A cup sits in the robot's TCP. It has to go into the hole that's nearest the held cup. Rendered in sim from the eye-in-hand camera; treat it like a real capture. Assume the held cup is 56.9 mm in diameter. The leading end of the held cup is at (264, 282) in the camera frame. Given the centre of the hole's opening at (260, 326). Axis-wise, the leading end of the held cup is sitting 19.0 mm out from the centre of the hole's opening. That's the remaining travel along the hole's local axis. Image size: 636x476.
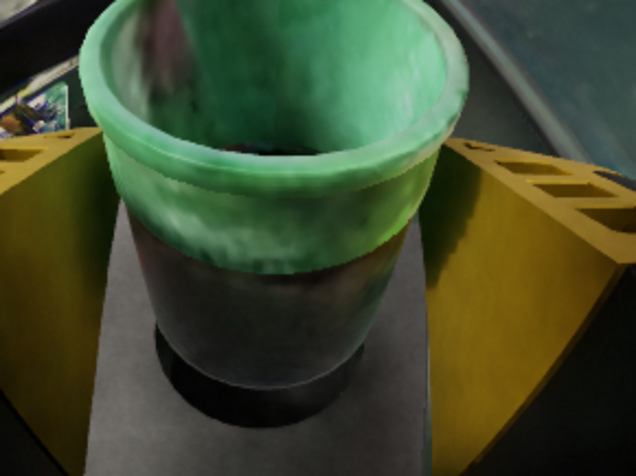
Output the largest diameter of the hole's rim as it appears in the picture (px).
210
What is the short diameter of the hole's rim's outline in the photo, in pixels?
187
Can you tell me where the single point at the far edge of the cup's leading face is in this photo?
(270, 194)
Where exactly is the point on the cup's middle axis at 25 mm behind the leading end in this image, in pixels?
(267, 222)
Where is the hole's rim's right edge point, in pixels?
(365, 330)
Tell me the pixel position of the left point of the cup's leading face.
(152, 273)
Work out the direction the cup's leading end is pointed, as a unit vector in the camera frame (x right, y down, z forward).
[0.01, 0.69, 0.72]
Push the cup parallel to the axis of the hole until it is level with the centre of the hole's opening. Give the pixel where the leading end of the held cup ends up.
(262, 315)
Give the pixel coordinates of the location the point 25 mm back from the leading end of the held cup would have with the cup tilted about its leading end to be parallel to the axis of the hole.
(268, 222)
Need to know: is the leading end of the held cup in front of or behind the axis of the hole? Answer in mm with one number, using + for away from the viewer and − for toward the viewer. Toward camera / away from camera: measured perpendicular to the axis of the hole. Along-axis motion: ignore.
4
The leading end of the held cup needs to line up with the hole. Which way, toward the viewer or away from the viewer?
toward
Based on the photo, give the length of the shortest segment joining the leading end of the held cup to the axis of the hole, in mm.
4
